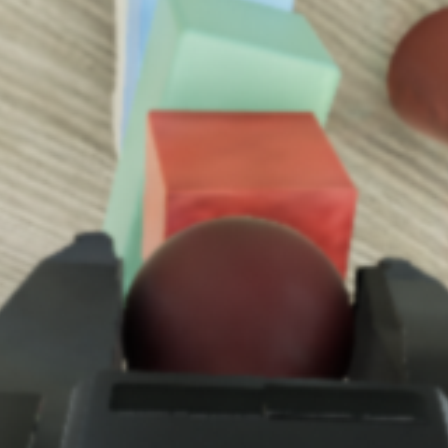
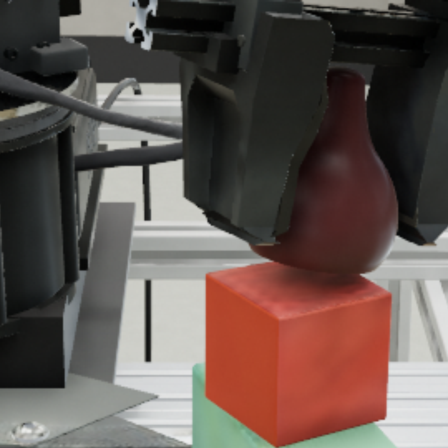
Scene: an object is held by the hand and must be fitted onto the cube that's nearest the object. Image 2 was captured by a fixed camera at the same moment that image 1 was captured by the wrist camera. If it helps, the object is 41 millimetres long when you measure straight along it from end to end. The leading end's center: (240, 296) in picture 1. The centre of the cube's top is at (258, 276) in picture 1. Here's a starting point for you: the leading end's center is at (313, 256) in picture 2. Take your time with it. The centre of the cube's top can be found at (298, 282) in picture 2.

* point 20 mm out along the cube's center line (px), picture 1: (284, 354)
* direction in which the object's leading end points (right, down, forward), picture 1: [-0.07, -0.59, 0.80]
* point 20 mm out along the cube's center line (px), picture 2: (300, 192)
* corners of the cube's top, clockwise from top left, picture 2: (203, 272), (321, 250), (396, 292), (274, 317)
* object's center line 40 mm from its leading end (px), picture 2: (345, 70)
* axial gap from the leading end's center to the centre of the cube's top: 5 mm
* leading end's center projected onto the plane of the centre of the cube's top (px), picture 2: (313, 279)
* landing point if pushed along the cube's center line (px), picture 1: (234, 277)
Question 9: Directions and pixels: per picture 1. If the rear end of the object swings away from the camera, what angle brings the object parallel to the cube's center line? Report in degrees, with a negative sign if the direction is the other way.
2
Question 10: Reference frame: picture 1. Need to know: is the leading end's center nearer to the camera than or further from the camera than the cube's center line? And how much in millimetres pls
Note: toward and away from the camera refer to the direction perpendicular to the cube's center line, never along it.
nearer, 1 mm
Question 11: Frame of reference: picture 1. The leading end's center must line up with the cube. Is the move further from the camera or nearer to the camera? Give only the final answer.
further
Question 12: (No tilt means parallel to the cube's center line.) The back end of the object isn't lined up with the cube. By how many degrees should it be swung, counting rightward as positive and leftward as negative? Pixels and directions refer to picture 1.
+10°
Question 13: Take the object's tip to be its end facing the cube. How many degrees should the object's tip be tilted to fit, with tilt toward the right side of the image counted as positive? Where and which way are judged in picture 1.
-10°
